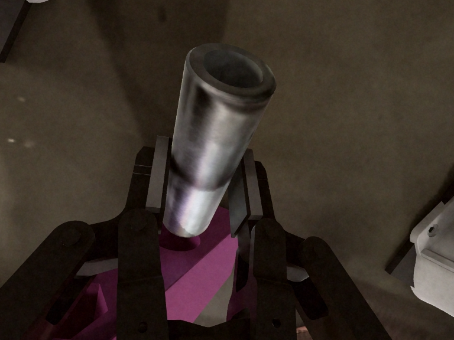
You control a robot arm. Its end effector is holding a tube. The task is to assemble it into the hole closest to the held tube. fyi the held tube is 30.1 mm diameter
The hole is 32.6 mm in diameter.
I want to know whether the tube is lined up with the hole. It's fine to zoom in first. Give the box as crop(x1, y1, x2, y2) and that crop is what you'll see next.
crop(30, 60, 300, 330)
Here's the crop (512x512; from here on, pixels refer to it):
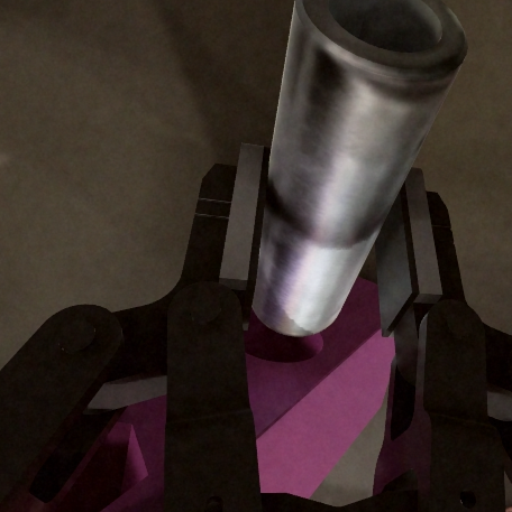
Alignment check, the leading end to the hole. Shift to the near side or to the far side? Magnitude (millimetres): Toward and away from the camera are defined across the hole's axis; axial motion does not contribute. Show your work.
Leading end at [296, 293], hole at [276, 334]
Gap along the axis ≈ 19.5 mm
Pushed straight in, it lands at [284, 346]
Its miss has a component of 9.7 px to the near side
Scale that way ≈ 1.55 px/mm
Offset = 9.7 / 1.55 = 6.3 mm
Answer: Far side, 6.3 mm
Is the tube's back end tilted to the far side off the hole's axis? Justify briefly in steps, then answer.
If it were straight, the tube would be seen about 65° from end-on
It's seen about 28° from end-on
Its back end leans 65 - 28 = 37° to the near side, so its leading end points to the far side
Answer: No
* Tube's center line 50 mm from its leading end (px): [326, 199]
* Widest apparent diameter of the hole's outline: 97 px
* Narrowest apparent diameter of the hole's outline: 49 px
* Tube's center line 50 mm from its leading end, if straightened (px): [332, 142]
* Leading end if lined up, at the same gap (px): [288, 283]
